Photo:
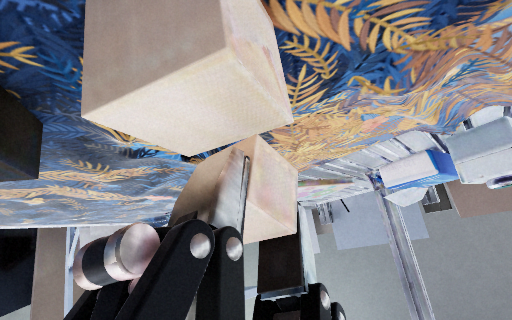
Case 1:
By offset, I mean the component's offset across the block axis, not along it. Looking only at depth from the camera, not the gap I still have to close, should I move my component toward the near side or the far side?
Toward the near side.
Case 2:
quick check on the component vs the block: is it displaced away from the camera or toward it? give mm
away from the camera, 17.4 mm
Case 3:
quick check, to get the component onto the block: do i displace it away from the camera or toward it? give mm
toward the camera, 17.4 mm
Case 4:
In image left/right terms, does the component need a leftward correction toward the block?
Yes
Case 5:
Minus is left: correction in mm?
-18.5 mm
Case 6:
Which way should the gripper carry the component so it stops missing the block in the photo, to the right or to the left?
It should carry it to the left.
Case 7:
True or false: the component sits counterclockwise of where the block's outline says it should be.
True.
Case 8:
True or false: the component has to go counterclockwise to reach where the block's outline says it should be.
False.
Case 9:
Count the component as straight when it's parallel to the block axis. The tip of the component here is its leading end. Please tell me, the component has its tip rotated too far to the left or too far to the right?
Too far to the right.
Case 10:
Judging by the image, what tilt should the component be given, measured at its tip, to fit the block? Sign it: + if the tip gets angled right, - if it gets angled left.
-15°
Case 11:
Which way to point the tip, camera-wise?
Toward the camera.
